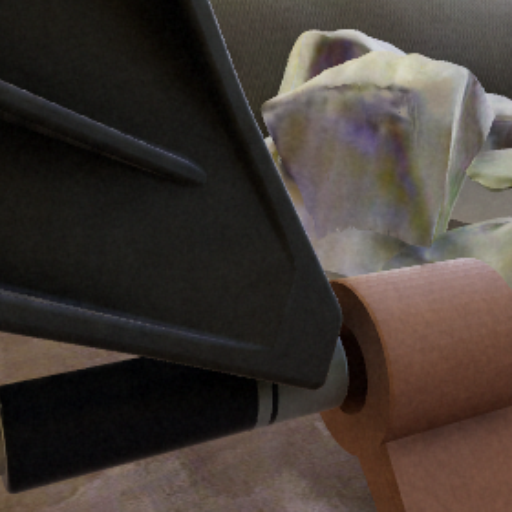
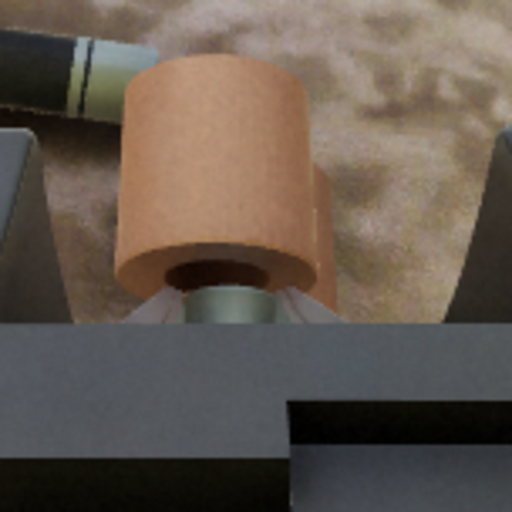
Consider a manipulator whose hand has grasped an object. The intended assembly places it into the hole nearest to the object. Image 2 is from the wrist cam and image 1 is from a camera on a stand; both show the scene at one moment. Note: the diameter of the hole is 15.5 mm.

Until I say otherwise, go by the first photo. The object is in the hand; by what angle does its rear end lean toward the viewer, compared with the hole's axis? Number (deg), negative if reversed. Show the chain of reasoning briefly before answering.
Leading end at (334, 361)
30 mm back along its center line: (150, 405)
If it were straight, that would be at (149, 403)
The difference has a component of 0.2 px away from the viewer
At about 1.79 px/mm, that's 0.2 / 1.79 = 0.1 mm
Its rear end leans asin(0.1 / 30) = 0° that way
Answer: 0
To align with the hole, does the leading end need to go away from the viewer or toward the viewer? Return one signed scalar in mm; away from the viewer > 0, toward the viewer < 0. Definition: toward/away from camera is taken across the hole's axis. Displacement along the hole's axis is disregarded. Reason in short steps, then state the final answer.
The first photo: leading end at (334, 361), hole at (343, 368)
The second photo: leading end at (229, 292), hole at (216, 278)
Let g be the gap along the axis, d the offset away from the first photo's camera, and s the offset downward in the first photo
s ≈ -1.4 mm
In the first photo it looks 1.2 mm out along the axis: 0.89 g + 0.45 d = 1.2
In the second photo it looks 1.8 mm across the axis (right is positive): -0.96 d + 0.26 s = 1.8
Solving: g = 2.5 mm, d = -2.3 mm
Answer: 2.3
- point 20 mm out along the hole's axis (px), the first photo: (229, 395)
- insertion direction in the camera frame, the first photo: [0.84, -0.08, 0.54]
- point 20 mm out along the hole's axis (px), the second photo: (216, 434)
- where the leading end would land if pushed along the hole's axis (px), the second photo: (229, 274)
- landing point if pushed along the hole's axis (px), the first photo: (348, 358)
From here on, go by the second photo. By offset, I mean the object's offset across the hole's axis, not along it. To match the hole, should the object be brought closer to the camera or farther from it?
Farther
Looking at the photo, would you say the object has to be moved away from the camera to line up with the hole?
Yes
